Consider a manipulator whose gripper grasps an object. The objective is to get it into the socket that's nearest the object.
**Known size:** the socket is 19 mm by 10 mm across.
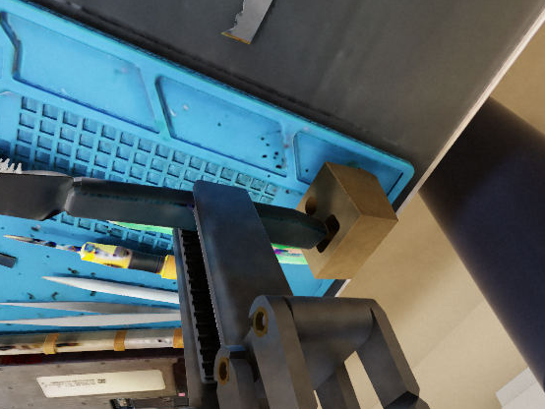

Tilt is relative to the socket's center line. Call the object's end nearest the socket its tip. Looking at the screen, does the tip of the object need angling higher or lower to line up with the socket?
Higher

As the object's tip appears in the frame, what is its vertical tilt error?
Tip tilted down

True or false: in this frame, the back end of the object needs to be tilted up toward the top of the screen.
False

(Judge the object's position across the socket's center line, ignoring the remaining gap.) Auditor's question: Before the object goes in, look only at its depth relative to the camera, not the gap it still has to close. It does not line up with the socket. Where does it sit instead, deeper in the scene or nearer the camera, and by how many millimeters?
Deeper in the scene, 1.9 mm

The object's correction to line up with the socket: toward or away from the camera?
Toward

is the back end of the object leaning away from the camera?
yes
